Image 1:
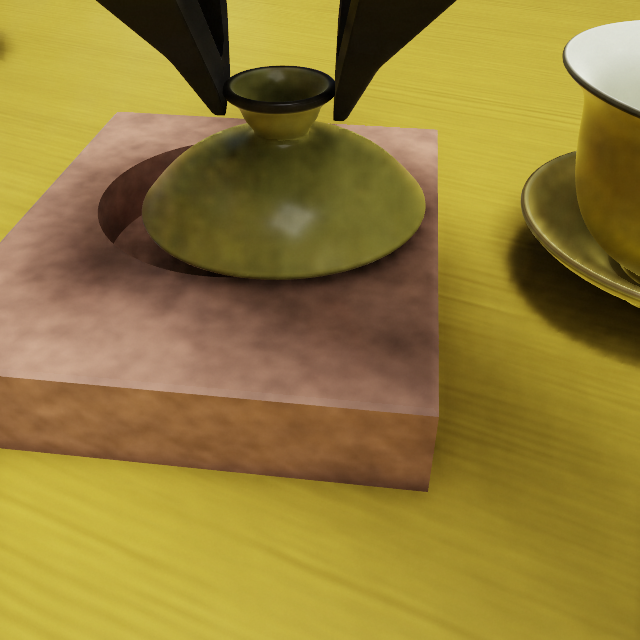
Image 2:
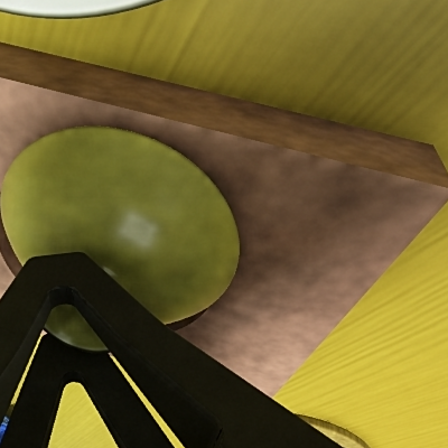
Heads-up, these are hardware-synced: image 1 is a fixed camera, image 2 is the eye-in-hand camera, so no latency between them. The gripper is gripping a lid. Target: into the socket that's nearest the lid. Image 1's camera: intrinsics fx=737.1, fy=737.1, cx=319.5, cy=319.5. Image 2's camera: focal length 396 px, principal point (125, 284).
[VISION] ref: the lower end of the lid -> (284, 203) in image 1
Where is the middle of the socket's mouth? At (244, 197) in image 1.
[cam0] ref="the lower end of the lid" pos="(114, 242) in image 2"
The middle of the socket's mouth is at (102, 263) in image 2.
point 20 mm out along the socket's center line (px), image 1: (239, 129)
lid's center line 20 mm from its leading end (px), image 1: (281, 133)
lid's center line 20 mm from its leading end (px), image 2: (94, 287)
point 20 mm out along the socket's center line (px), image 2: (82, 306)
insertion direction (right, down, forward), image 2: [0.27, -0.70, 0.66]
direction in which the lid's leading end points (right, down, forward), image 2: [0.27, -0.71, 0.65]
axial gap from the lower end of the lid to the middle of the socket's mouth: 1 mm
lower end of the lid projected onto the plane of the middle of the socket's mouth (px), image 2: (115, 240)
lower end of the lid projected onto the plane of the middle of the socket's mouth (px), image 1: (284, 206)

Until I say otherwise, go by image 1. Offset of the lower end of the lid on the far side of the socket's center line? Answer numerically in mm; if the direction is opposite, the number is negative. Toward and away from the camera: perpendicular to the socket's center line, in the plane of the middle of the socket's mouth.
-6

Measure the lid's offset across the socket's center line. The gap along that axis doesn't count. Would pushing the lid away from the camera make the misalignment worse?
No

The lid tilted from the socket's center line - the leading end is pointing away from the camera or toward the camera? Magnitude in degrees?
0 degrees

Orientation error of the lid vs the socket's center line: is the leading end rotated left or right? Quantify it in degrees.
right, 1 degree

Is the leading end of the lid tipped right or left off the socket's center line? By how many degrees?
right, 1 degree
